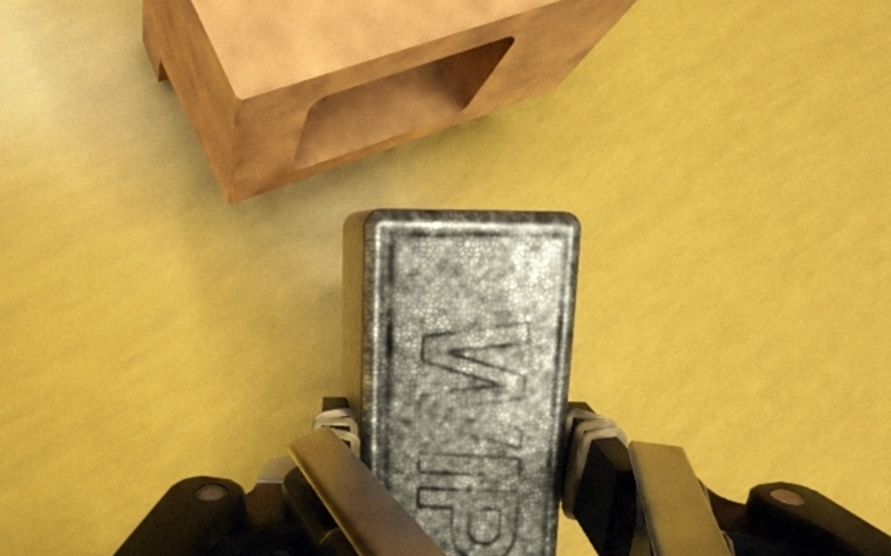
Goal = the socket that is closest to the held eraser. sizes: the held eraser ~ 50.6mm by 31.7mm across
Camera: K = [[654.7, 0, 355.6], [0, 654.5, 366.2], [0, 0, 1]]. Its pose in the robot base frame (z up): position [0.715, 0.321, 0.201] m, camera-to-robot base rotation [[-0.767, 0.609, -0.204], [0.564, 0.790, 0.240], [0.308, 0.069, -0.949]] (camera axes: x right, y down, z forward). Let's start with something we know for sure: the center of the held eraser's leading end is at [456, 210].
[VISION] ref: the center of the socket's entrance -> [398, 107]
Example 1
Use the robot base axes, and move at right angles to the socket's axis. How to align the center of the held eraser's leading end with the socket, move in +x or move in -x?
+x

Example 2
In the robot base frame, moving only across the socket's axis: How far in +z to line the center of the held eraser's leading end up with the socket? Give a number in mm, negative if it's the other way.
-0.3

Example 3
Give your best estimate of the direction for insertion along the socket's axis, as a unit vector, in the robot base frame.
[-0.24, -0.94, -0.24]

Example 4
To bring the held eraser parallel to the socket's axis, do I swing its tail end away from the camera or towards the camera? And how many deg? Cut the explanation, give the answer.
towards, 9°

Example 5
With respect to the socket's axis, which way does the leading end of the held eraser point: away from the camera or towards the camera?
towards

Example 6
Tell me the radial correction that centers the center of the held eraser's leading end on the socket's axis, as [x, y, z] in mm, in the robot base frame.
[1.7, -0.3, -0.3]

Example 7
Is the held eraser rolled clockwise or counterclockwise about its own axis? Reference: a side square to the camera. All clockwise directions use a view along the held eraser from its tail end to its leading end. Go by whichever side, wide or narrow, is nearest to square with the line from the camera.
clockwise

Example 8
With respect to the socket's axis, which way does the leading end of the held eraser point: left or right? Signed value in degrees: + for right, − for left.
+28

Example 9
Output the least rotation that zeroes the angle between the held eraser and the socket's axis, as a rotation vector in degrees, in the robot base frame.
[19, -10, 20]

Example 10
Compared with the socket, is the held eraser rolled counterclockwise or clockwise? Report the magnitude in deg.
counterclockwise, 6°

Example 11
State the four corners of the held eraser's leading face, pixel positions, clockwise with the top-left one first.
[345, 210], [370, 206], [582, 209], [523, 213]

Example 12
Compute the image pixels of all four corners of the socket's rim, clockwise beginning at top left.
[310, 100], [521, 32], [463, 112], [289, 173]

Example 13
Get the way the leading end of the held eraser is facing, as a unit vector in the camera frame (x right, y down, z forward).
[0.01, -0.98, -0.20]

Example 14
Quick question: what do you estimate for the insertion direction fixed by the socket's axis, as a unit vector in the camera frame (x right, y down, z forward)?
[-0.42, -0.91, 0.05]

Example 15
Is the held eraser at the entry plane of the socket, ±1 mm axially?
no

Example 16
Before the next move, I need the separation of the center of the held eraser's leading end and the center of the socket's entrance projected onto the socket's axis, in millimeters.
28.2 mm

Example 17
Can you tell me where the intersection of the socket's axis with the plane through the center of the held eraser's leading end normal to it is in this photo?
[449, 213]

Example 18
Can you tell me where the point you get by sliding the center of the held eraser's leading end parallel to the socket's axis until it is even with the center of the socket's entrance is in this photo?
[405, 104]

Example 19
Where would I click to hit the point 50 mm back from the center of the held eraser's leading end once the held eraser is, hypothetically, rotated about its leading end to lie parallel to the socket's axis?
[549, 403]
